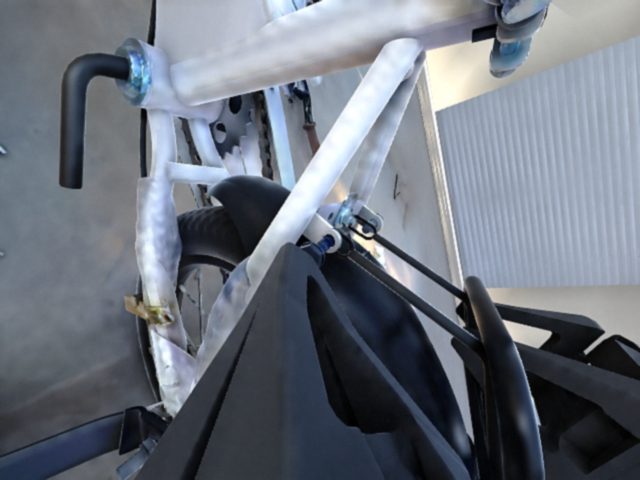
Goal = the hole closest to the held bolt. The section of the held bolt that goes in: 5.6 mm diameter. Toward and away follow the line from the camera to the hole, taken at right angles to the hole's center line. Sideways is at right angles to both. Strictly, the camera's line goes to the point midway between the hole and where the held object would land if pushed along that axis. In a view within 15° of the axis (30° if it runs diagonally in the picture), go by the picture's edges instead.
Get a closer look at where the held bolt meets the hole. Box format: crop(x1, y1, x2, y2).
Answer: crop(280, 210, 380, 310)
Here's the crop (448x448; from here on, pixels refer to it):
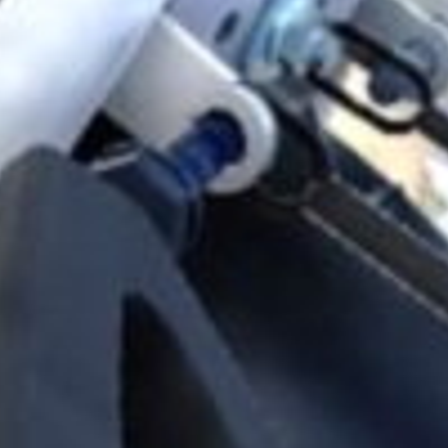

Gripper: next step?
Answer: Swing the held bolt's tail end 7.9° up in the image and 2.2° away from the camera, pivoting on its leading end. Then slide it straight in.
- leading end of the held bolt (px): [211, 146]
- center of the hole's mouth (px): [216, 139]
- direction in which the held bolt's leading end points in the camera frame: [0.40, -0.30, 0.87]
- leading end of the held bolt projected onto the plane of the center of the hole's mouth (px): [220, 142]
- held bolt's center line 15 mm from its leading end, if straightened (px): [139, 176]
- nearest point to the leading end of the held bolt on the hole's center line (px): [207, 143]
